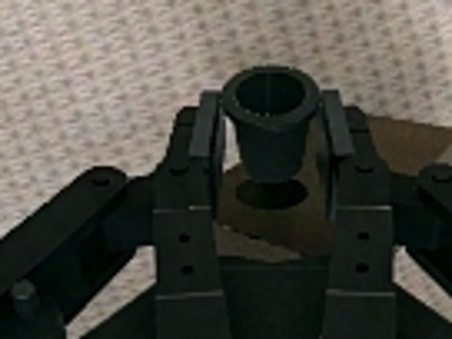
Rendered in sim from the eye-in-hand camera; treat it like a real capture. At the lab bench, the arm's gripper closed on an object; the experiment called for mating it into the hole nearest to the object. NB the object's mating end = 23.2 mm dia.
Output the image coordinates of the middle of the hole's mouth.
(271, 192)
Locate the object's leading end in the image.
(271, 163)
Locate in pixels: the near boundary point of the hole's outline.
(271, 209)
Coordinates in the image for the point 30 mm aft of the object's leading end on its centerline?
(270, 93)
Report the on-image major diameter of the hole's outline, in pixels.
73 px
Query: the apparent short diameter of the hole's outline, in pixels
34 px
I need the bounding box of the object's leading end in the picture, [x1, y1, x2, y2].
[240, 142, 303, 185]
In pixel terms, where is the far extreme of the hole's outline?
(271, 175)
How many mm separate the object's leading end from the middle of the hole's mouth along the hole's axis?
14 mm
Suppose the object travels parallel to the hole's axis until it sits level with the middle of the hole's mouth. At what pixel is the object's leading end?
(271, 200)
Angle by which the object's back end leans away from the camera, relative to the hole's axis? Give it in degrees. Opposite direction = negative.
-20
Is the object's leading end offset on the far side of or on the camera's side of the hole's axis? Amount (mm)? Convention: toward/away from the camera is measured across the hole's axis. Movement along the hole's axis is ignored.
Can't tell exactly from this view: somewhere between 11 mm to the camera's side and 1 mm to the camera's side. I'd look again from closer, or from another side.
